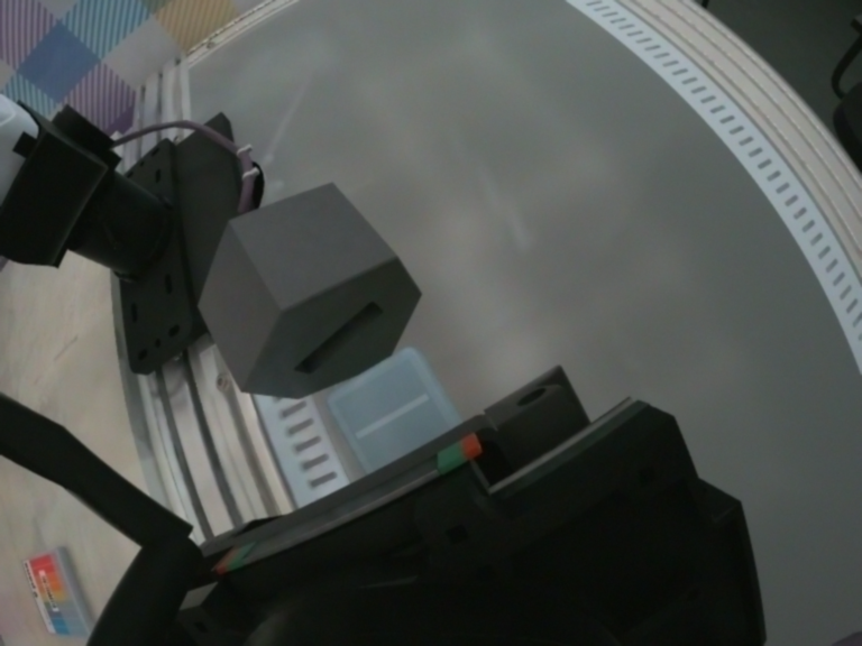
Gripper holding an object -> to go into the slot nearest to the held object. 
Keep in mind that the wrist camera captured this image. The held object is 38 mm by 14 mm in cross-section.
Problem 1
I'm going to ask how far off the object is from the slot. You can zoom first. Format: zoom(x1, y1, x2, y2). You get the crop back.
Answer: zoom(250, 240, 480, 470)
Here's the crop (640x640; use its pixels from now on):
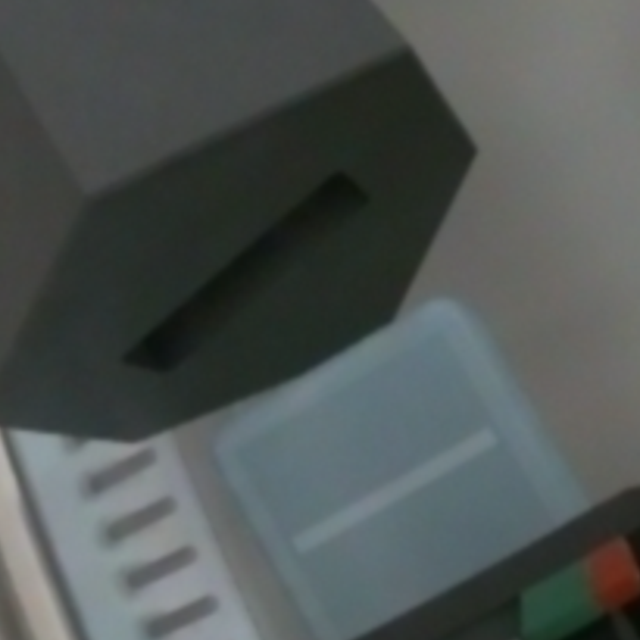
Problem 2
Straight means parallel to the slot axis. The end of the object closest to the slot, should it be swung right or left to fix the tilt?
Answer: It should be swung left.
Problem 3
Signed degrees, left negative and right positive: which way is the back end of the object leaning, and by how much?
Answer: -8°
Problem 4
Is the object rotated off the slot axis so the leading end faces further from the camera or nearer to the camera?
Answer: Nearer
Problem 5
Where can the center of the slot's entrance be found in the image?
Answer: [246, 278]
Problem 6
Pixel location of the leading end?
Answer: [333, 365]
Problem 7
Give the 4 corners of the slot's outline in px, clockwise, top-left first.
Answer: [116, 361], [339, 168], [373, 198], [167, 374]
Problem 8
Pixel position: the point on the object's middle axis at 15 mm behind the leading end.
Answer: [390, 467]
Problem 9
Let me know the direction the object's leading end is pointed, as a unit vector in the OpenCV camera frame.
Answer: [-0.50, -0.85, 0.18]
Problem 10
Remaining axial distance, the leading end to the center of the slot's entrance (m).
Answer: 0.0170 m
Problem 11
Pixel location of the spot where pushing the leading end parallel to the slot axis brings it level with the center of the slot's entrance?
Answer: [261, 267]
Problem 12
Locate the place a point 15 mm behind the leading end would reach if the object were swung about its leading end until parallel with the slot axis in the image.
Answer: [402, 457]
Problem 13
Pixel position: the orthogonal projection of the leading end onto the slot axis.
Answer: [318, 376]
